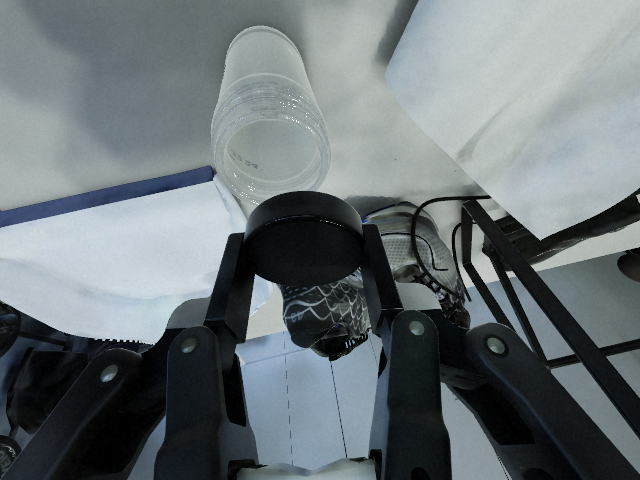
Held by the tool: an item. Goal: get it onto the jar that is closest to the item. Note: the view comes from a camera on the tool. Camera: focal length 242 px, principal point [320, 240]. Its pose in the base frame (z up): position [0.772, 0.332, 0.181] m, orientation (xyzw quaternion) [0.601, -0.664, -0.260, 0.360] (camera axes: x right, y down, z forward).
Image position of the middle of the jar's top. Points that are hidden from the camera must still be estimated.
[274, 169]
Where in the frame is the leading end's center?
[305, 234]
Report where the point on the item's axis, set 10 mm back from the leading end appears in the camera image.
[305, 253]
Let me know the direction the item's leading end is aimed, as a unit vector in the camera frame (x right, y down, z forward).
[-0.05, -0.79, 0.62]
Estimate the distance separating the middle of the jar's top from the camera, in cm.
9.8 cm
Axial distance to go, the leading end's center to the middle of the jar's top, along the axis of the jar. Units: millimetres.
13.3 mm
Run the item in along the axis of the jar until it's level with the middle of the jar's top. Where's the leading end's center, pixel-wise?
[301, 213]
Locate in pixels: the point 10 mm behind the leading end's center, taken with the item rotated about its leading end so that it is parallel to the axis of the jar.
[308, 253]
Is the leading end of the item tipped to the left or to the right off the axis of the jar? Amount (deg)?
7 degrees right
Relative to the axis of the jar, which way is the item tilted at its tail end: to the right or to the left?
Left
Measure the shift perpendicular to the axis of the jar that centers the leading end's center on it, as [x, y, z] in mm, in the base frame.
[25.5, 8.4, 0.0]
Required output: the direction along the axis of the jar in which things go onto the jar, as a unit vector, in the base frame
[0.00, 0.00, -1.00]
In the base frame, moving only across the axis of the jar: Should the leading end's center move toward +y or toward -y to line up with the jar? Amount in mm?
8.4 mm +y
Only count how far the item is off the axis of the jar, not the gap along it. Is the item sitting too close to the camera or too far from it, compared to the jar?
Too far
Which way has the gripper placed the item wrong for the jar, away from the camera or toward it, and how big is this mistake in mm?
Away from the camera, 25.4 mm.
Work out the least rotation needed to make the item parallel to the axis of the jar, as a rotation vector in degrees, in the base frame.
[7, 0, 0]
